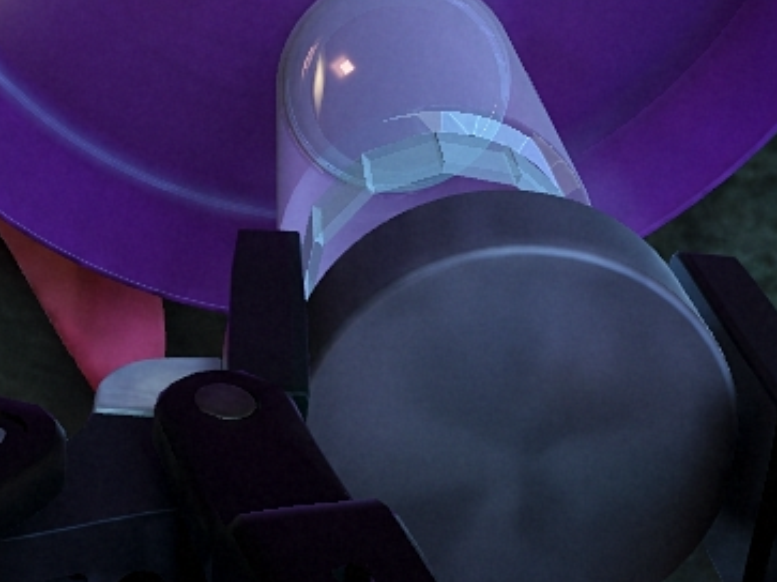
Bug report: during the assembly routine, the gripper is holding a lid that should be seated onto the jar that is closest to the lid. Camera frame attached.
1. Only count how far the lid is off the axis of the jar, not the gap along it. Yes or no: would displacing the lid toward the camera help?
No
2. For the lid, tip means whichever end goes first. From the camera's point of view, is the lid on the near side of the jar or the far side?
The near side.
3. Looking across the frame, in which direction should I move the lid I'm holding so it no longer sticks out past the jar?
To the left.
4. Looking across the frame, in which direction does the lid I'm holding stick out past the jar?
To the right.
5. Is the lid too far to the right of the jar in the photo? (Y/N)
Y
